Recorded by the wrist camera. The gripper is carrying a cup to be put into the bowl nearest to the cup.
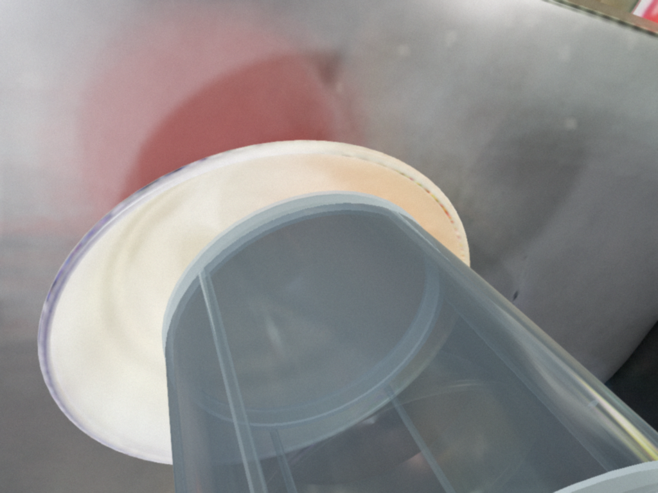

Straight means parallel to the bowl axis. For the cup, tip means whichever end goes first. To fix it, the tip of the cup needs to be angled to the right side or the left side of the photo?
It needs to be angled to the right side.
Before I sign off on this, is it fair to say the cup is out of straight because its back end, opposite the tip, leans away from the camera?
No
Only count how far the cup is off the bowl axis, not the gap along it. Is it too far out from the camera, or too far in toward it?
Too far in toward the camera, 15 mm.
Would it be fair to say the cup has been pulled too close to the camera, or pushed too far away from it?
pulled
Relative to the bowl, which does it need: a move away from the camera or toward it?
away
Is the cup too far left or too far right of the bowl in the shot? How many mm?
Right, 17 mm
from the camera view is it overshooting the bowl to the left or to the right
to the right
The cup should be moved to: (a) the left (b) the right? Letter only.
a
